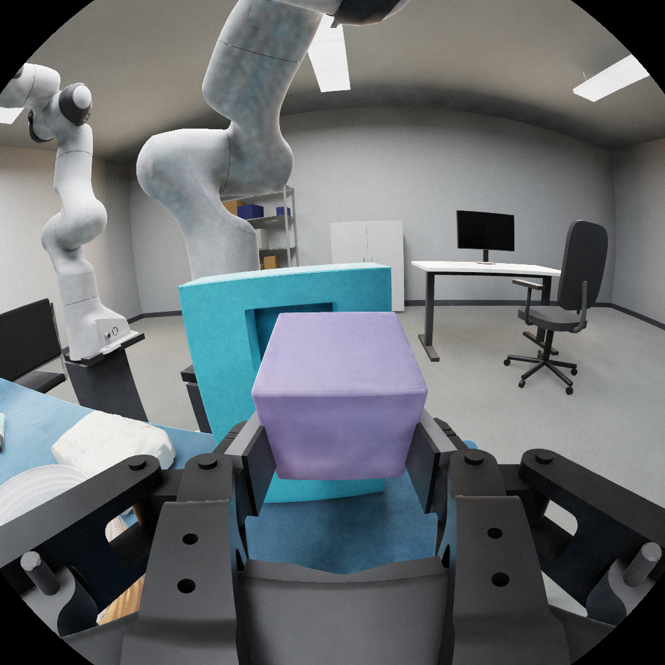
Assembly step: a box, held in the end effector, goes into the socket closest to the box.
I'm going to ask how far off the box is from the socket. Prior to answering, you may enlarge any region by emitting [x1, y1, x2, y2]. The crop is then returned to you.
[140, 190, 440, 490]
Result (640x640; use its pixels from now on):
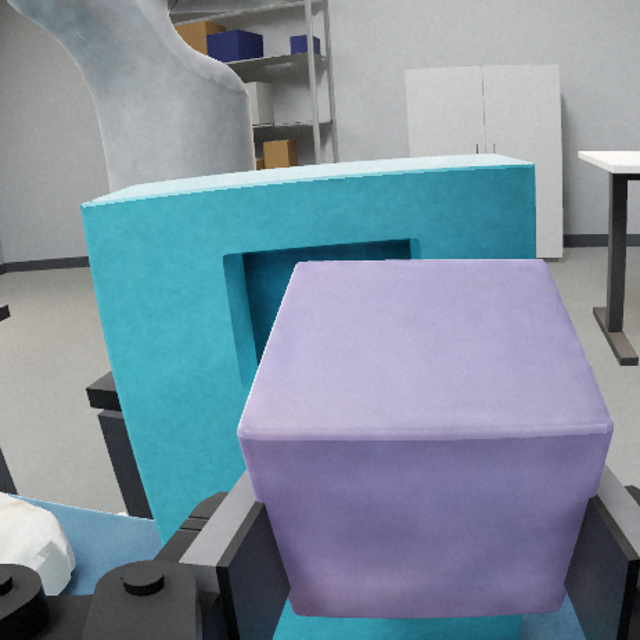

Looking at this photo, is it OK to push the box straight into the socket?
Not yet. Swing the box's rear end 7° right and 13° toward the camera, pivoting on its leading end. Shift the box 22 mm left and 4 mm away from the camera. Then slide it straight in.

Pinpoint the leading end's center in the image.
(421,358)

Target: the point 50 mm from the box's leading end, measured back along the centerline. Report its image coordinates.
(424,544)

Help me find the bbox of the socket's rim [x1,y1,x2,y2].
[221, 237, 428, 428]

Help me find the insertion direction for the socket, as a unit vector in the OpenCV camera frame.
[-0.10, -0.30, 0.95]

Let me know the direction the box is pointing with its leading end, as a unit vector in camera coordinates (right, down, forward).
[0.00, -0.52, 0.86]

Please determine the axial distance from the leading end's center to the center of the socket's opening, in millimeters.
30 mm

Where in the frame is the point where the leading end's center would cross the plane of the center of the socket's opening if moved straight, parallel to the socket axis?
(408,316)

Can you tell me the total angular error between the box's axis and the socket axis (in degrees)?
15°
